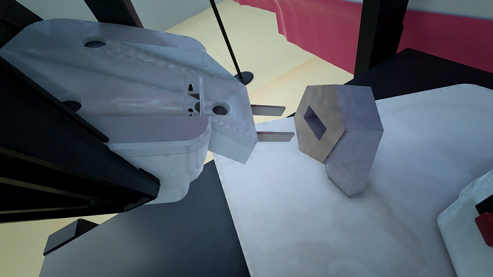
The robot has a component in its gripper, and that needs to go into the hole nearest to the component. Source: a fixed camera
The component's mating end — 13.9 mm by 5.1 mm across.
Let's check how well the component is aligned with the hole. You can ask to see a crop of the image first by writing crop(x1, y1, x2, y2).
crop(130, 0, 370, 240)
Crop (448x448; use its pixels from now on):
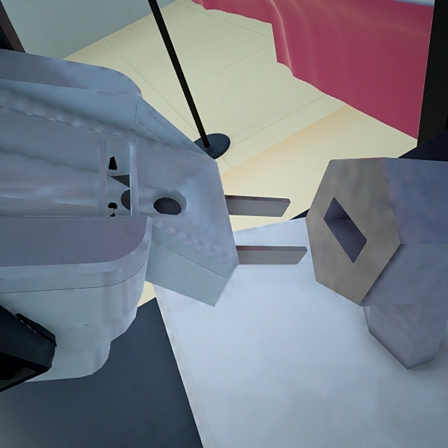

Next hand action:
Turn the component 13° counterclockwise, as seen from its rear end. Then slide it straight in.

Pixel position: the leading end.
(293,230)

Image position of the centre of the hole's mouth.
(343,228)

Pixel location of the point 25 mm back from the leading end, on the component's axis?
(175,227)

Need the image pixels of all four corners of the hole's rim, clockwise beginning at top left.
(333,196), (367,240), (353,264), (323,219)

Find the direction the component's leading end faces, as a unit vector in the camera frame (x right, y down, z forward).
[0.96, 0.00, 0.29]

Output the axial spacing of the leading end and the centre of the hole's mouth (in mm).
11.8 mm

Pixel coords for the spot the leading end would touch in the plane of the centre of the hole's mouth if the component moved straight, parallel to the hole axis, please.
(342,231)
